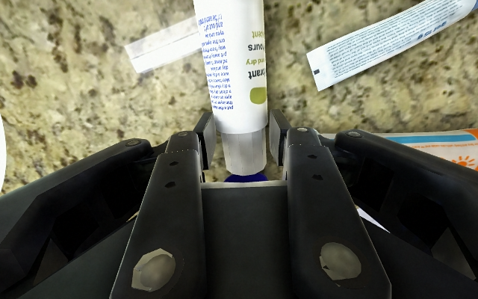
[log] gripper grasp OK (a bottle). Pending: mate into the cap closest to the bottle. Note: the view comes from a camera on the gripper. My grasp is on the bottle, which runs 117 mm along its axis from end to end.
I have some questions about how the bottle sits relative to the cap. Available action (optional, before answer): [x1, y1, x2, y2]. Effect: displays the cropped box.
[120, 20, 360, 260]
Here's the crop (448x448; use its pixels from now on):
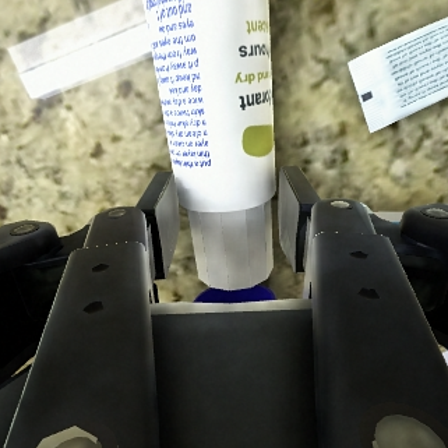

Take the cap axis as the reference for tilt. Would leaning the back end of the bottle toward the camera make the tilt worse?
Yes

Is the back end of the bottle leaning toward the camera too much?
Yes

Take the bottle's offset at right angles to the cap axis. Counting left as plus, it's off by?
-2.5 mm

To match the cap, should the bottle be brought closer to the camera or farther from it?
Closer

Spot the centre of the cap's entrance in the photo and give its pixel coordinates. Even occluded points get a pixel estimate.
(232, 301)

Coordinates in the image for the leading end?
(234, 267)

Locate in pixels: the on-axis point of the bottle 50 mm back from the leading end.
(222, 150)

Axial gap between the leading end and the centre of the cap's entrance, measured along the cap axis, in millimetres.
14.1 mm

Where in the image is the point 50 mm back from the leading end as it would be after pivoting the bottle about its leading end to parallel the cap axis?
(221, 147)

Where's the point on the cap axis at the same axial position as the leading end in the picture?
(229, 271)

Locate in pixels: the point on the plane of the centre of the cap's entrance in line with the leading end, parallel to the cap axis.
(238, 296)
